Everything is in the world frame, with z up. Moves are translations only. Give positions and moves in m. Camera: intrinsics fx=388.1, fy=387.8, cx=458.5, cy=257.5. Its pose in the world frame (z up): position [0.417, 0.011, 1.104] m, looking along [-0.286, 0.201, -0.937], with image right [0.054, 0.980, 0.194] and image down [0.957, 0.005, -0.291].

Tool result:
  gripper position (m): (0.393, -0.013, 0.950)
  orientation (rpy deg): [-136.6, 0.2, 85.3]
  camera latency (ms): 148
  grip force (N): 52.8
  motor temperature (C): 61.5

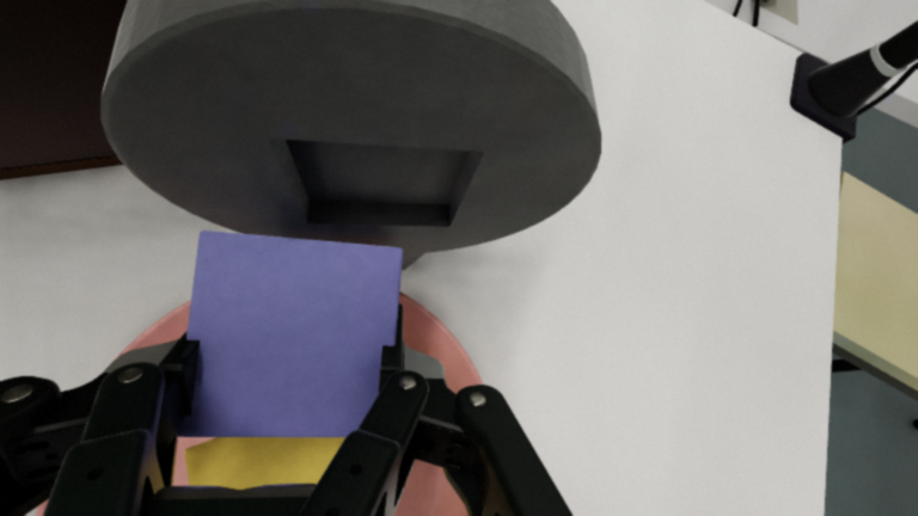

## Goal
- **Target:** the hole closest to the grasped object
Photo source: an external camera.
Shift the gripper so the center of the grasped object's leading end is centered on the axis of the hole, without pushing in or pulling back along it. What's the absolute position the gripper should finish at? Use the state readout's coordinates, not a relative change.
(0.393, 0.009, 0.967)
